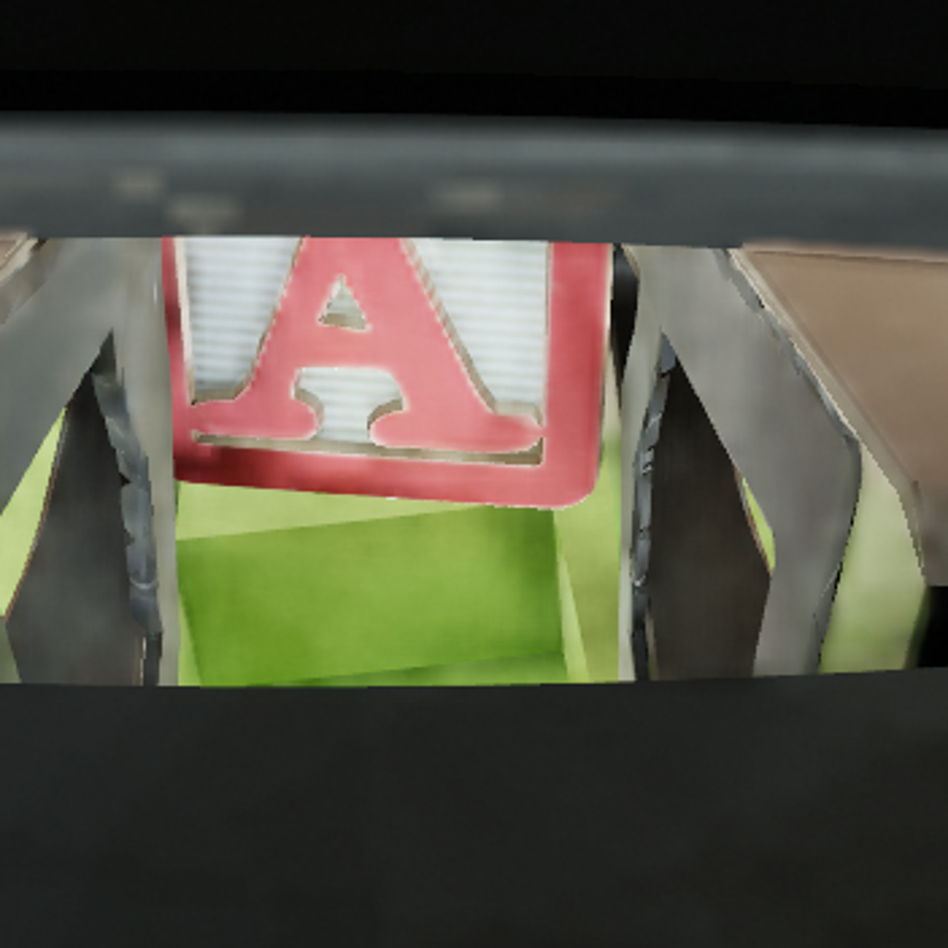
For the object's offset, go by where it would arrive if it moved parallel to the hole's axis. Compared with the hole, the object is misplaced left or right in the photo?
Right
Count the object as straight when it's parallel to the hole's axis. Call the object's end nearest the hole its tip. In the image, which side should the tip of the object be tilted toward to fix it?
Right
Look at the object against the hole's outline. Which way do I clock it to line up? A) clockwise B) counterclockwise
B
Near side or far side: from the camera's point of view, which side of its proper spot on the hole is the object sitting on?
Far side
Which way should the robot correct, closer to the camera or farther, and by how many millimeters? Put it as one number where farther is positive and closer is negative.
-1.4 mm
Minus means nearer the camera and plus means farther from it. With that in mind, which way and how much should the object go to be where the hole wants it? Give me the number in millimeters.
-1.4 mm
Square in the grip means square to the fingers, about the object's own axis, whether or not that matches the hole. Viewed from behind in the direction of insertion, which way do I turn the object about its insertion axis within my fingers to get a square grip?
Anticlockwise
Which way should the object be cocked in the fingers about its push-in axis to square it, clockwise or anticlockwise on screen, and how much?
anticlockwise, 8°
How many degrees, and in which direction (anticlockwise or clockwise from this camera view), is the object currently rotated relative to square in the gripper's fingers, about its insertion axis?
8°, clockwise
